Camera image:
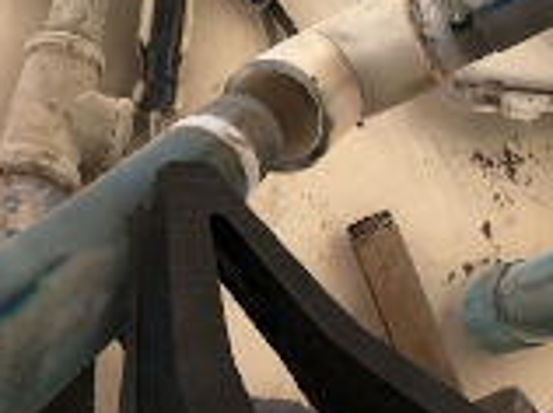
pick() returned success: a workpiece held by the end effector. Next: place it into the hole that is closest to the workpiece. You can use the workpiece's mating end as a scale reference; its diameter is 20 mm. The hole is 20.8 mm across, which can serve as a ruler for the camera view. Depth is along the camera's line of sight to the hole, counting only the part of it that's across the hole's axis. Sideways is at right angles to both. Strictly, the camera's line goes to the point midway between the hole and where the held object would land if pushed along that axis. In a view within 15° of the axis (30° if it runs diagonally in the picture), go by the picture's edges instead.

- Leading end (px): [240, 136]
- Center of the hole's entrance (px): [274, 117]
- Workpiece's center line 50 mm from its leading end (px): [108, 251]
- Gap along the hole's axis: 5 mm
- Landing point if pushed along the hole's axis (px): [251, 128]
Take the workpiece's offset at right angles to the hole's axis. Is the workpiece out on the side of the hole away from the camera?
Yes
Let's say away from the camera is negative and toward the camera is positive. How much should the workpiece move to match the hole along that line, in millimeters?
+7 mm
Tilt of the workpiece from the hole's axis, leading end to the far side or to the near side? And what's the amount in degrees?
Far side, 1°
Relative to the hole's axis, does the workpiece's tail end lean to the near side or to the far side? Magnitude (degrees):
Near side, 1°
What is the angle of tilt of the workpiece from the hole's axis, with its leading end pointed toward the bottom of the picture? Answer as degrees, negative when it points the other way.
-4
